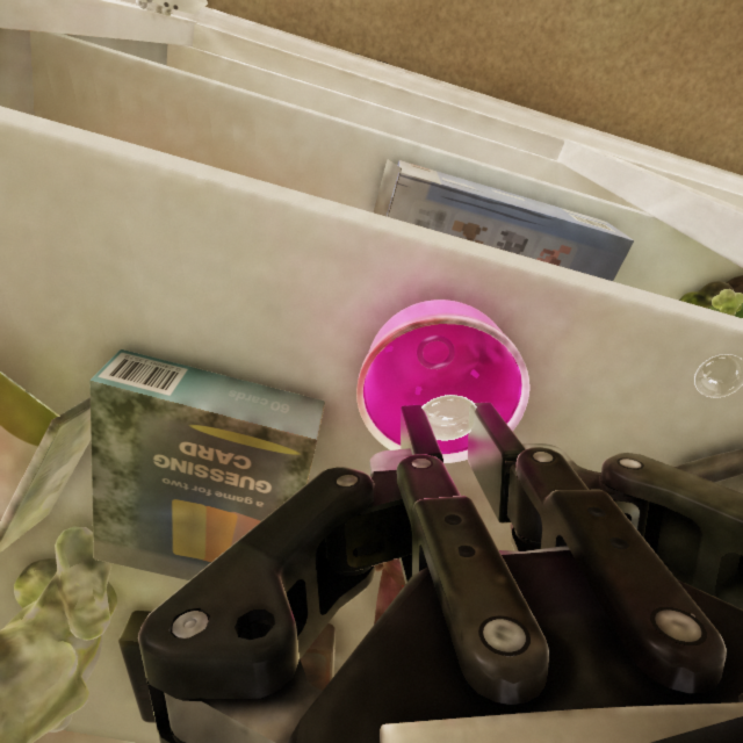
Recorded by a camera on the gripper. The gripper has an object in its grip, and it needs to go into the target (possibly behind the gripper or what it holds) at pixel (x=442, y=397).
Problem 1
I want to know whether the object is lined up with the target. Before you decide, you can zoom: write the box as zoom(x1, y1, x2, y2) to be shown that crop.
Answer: zoom(260, 170, 610, 520)
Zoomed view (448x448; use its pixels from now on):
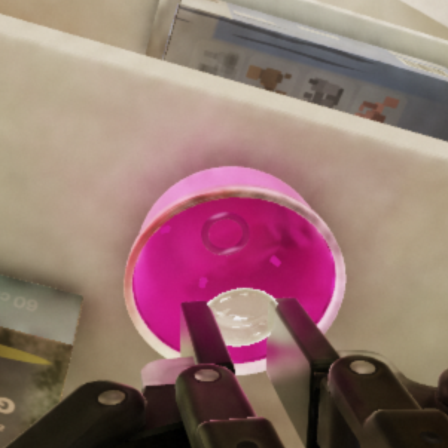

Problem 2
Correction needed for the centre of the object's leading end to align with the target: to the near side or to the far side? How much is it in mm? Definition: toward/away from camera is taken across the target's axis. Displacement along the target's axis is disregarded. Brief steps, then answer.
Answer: Leading end at (238, 307), target at (233, 291)
Gap along the axis ≈ 8.1 mm
Pushed straight in, it lands at (236, 290)
Its miss has a component of 0.5 px to the near side
Scale that way ≈ 3.18 px/mm
Offset = 0.5 / 3.18 = 0.2 mm
So: 0.2 mm to the far side

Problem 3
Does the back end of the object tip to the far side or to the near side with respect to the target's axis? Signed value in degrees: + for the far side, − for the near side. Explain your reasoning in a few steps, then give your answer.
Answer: If it were straight, the object would be seen about 35° from end-on
It's seen about 53° from end-on
Its back end leans 53 - 35 = 18° to the far side, so its leading end points to the near side
So: 18

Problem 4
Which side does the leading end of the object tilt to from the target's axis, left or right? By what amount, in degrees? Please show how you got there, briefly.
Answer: Leading end at (238, 307)
10 mm back along its center line: (245, 340)
If it were straight, that would be at (242, 331)
The difference has a component of 1.3 px right
At about 4.18 px/mm, that's 1.3 / 4.18 = 0.3 mm
Its back end leans asin(0.3 / 10) = 2° that way, so its leading end points left
So: 2° left
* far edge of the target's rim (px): (245, 370)
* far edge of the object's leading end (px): (241, 329)
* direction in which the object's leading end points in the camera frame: [-0.06, -0.74, 0.67]
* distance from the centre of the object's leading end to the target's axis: 0.6 mm
